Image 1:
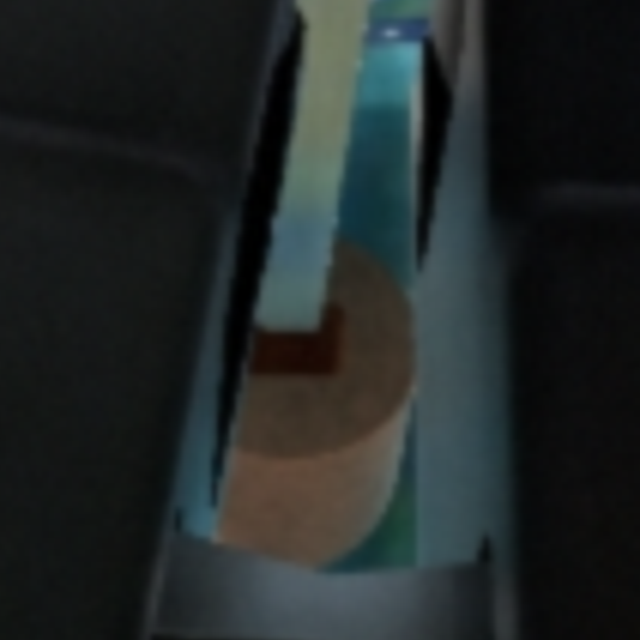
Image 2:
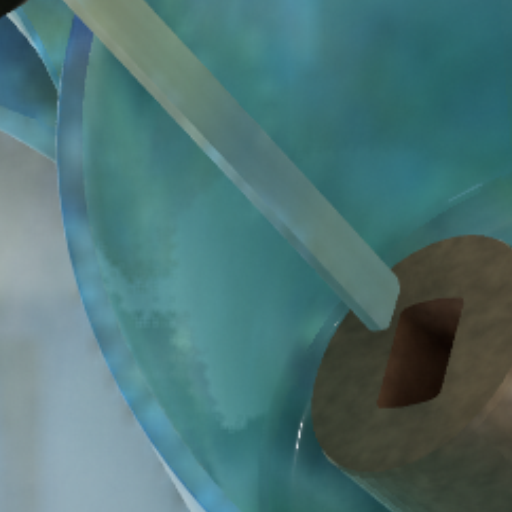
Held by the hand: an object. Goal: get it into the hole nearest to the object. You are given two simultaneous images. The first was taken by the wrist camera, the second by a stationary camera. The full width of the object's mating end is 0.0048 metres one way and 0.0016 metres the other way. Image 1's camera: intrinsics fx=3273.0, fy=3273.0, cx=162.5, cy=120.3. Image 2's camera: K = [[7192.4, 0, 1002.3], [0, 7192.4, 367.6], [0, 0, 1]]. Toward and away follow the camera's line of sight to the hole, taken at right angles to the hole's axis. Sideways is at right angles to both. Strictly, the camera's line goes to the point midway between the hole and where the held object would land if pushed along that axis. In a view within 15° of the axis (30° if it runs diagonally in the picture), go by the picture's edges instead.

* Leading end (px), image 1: [288, 323]
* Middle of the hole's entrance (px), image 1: [286, 338]
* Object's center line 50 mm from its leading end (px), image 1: [325, 58]
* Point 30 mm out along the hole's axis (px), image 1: [311, 139]
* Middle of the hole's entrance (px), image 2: [420, 352]
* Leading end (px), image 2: [387, 308]
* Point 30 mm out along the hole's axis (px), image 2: [165, 138]
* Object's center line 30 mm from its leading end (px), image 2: [178, 87]
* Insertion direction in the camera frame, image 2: [0.56, 0.52, 0.65]
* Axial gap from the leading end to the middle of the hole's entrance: 6 mm
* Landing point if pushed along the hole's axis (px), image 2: [438, 350]
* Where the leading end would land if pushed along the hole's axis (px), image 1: [283, 360]
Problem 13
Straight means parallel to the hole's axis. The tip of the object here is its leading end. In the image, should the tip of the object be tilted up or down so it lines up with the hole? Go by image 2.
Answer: up
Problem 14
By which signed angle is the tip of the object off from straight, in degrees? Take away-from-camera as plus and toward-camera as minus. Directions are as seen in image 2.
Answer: +8°
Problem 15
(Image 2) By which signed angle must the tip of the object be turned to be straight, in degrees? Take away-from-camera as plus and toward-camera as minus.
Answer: -8°
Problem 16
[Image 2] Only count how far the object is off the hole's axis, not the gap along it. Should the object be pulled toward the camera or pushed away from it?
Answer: pushed
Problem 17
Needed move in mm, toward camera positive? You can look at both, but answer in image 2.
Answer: -2 mm
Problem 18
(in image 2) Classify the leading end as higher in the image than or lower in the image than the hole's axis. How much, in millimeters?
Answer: Higher, 1 mm
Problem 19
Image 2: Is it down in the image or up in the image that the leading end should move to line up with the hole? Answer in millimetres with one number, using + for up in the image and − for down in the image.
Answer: -1
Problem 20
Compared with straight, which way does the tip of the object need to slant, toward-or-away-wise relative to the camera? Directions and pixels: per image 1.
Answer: Toward the camera
